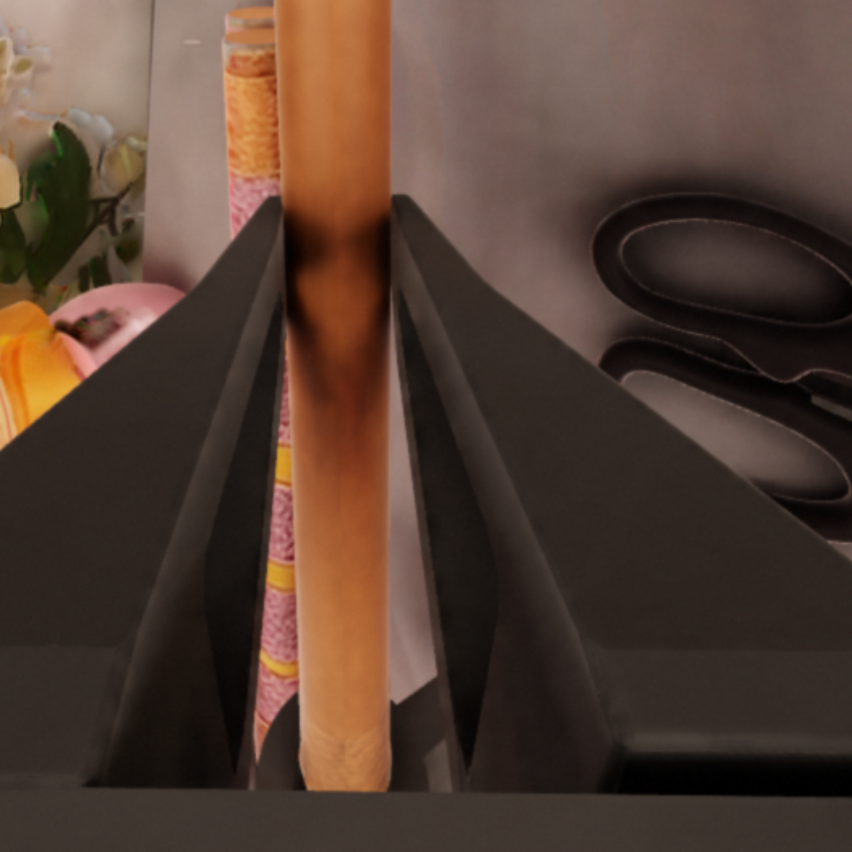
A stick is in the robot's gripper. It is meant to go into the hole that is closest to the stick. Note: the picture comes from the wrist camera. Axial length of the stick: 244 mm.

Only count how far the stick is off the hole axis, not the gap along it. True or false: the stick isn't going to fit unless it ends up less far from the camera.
True
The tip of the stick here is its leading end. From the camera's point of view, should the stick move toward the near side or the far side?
Toward the near side.
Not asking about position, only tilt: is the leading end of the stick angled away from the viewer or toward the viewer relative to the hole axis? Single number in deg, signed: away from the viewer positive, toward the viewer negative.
+1
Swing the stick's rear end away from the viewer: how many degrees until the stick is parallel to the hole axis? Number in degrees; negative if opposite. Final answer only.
+1
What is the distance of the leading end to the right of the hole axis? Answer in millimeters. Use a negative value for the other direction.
+0.8
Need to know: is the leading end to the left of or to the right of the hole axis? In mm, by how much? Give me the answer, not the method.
0.8 mm right
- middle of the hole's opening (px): (341, 779)
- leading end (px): (345, 763)
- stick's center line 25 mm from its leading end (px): (343, 672)
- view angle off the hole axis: 28°
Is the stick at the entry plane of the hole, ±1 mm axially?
yes
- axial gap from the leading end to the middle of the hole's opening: 0.6 mm
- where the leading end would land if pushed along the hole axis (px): (345, 765)
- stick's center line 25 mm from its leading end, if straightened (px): (344, 670)
